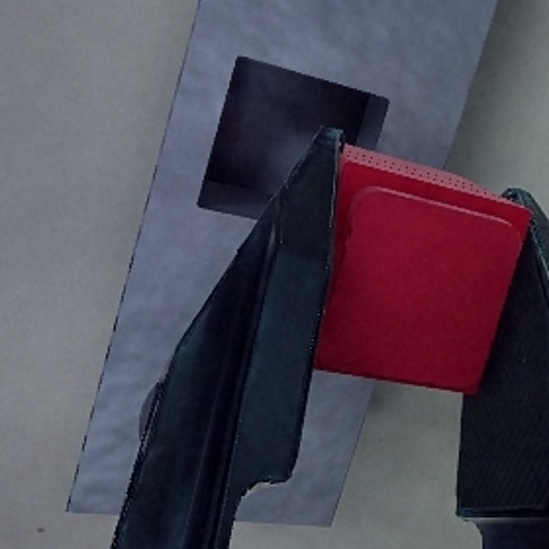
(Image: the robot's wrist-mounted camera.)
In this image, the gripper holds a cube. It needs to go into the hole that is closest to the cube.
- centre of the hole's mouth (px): (295, 151)
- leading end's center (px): (369, 228)
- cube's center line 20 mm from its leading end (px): (390, 253)
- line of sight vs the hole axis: 12.7 deg

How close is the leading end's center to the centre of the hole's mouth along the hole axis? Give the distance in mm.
Hard to tell when looking along the axis: probably 2 to 18 mm. A look from the side would help.
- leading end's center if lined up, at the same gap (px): (299, 164)
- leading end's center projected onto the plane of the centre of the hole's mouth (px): (361, 211)

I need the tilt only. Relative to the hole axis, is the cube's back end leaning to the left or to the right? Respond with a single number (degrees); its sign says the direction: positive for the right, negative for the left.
2.9

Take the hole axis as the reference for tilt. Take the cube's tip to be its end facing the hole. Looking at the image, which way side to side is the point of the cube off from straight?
Left

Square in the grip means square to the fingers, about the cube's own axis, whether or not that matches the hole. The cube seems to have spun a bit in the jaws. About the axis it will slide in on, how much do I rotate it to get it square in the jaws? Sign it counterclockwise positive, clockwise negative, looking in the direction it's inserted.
-2.3°

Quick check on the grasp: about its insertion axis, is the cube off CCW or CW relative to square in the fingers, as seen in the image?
CCW

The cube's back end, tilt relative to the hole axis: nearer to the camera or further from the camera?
nearer

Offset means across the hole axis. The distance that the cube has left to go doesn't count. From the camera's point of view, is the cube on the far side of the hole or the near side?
The far side

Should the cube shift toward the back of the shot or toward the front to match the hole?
Toward the front

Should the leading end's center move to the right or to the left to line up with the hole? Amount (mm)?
8 mm left

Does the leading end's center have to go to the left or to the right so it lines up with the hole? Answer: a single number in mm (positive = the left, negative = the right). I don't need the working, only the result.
8

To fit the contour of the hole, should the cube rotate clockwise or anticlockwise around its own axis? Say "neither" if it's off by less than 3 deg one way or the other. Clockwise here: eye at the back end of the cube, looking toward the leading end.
neither
